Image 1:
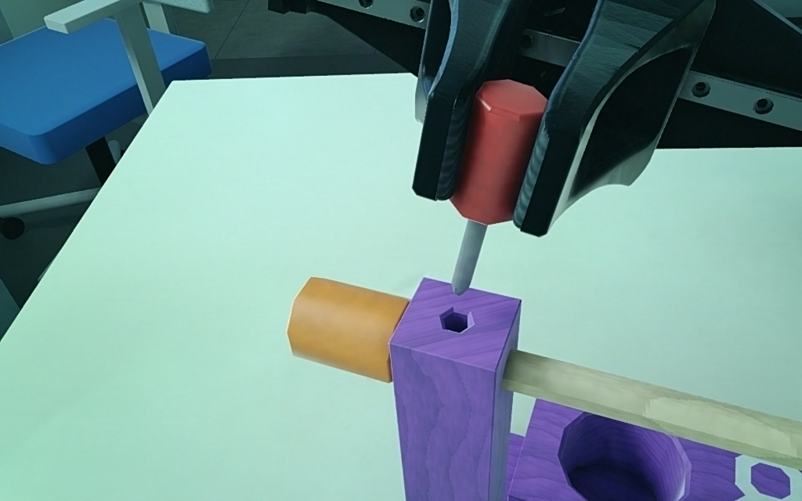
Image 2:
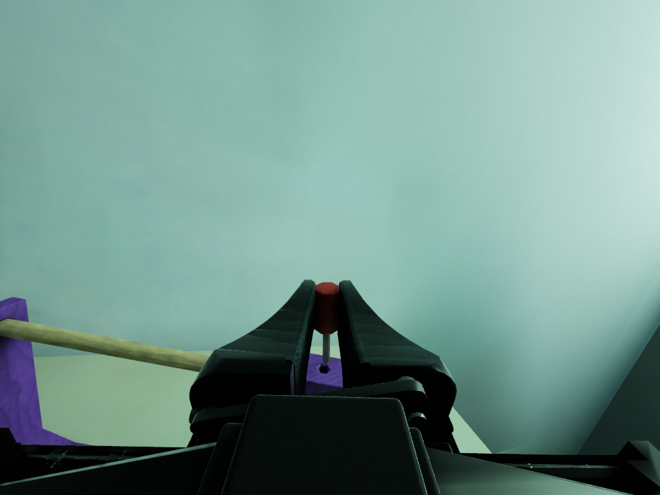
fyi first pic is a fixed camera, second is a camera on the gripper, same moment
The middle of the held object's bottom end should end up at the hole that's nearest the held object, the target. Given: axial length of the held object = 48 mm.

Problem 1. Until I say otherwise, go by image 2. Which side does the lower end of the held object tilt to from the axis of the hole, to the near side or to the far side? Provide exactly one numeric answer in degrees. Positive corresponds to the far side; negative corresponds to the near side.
6
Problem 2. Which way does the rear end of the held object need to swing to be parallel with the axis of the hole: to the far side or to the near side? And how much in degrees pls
6 degrees to the far side
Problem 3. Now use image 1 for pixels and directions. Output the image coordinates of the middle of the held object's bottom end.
[458, 292]
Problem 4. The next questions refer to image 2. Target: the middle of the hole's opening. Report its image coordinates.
[323, 368]
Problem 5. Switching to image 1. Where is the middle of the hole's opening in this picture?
[456, 320]
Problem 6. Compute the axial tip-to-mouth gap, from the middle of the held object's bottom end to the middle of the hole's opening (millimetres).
6
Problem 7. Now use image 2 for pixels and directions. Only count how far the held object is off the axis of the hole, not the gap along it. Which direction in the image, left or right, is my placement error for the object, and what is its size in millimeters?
Right, 1 mm
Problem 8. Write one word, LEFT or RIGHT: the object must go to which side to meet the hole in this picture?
LEFT
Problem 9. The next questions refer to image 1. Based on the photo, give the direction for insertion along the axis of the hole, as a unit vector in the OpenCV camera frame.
[0.06, 0.75, 0.66]
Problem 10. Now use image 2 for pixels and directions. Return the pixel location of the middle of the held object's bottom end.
[326, 363]
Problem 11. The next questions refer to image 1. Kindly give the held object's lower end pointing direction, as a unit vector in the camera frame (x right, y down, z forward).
[-0.14, 0.75, 0.65]
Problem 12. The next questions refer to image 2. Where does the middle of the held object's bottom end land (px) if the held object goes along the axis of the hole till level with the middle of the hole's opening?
[323, 371]
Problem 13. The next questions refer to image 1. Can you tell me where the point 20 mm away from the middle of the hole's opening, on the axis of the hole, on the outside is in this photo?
[456, 252]
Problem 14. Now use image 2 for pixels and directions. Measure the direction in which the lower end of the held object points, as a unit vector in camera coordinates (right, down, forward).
[-0.02, 0.95, 0.32]
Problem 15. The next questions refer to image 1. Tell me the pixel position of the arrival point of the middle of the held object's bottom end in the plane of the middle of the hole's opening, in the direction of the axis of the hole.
[458, 311]
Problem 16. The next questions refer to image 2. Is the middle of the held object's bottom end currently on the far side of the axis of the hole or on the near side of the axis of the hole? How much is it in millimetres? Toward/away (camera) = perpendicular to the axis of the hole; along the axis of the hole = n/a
2 mm to the near side
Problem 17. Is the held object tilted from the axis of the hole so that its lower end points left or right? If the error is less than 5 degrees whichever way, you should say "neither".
right
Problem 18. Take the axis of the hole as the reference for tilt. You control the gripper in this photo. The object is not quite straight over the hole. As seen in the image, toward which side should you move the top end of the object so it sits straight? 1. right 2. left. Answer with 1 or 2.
1
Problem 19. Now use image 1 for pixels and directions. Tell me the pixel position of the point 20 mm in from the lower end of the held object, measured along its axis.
[478, 222]
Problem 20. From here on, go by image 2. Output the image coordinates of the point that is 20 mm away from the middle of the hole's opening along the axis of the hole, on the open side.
[330, 339]
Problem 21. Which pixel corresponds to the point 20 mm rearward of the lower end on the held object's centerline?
[326, 333]
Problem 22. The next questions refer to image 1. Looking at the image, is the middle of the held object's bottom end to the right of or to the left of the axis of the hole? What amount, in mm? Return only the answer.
0 mm
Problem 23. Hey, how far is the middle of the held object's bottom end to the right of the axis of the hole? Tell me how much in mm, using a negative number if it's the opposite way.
0
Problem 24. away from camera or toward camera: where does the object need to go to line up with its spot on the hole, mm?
toward camera, 3 mm
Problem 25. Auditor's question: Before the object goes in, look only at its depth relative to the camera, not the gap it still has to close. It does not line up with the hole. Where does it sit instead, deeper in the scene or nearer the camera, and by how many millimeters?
Deeper in the scene, 3 mm
